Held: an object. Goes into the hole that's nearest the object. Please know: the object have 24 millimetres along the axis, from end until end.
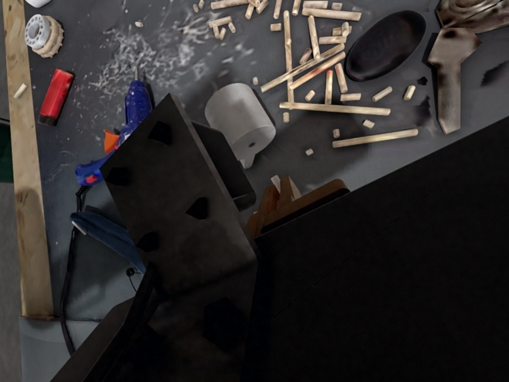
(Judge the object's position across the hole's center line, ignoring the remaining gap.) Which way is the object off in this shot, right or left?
It's off to the right.
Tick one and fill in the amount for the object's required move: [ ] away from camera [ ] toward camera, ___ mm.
Away from camera, 6 mm
